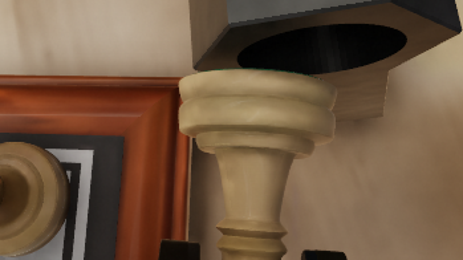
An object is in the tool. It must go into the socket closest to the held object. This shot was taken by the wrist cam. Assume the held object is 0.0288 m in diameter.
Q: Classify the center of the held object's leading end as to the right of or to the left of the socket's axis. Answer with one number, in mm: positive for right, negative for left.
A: -12.3
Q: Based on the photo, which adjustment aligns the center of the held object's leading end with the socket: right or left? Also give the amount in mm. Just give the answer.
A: Right, 12.3 mm
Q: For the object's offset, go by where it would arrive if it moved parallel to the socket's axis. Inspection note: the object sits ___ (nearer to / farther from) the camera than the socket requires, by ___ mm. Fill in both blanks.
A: Nearer to, 3.3 mm
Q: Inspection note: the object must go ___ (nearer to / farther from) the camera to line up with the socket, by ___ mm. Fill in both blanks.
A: Farther from, 3.3 mm
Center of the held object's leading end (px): (256, 86)
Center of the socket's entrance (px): (319, 53)
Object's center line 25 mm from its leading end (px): (252, 230)
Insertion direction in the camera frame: [-0.05, -0.93, 0.36]
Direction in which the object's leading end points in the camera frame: [0.07, -0.94, 0.32]
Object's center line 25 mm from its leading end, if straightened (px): (271, 230)
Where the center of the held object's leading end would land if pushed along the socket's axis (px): (253, 55)
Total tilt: 8°
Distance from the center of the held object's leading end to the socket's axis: 12.8 mm
